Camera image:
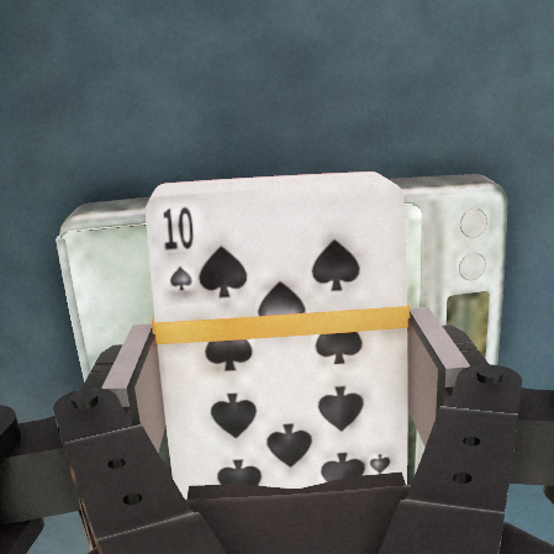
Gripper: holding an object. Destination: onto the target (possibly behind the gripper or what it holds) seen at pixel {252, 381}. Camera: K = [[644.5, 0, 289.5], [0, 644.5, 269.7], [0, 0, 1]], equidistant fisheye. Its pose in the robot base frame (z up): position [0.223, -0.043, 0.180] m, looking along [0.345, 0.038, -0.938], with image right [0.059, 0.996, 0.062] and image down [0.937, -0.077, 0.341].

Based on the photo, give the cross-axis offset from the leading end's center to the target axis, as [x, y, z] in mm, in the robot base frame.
[18.6, -7.8, 0.0]
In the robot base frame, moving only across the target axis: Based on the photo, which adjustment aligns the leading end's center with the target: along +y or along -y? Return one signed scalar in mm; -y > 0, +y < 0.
7.8
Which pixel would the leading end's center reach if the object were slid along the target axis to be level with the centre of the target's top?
[275, 321]
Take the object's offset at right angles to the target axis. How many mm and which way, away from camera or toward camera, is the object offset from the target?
18.8 mm toward the camera.
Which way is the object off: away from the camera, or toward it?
toward
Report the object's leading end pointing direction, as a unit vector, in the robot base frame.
[0.19, 0.01, -0.98]
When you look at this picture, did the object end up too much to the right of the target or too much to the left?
right
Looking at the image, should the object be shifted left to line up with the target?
Yes
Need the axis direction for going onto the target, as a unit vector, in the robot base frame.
[0.00, 0.00, -1.00]
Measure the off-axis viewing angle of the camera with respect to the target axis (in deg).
30
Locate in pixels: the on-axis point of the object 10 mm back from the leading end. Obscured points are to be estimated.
[279, 359]
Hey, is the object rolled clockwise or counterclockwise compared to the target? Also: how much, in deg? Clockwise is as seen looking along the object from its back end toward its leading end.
1° clockwise
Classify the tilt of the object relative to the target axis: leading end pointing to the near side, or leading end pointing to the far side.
far side
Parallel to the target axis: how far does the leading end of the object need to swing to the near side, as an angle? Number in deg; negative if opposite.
11
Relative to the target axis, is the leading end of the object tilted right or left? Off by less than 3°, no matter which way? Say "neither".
neither
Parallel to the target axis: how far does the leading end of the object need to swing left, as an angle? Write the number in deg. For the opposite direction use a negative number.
1
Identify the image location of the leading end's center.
[278, 347]
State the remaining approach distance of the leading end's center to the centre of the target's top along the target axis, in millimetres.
16.3 mm
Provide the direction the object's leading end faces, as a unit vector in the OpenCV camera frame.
[-0.04, -0.16, 0.99]
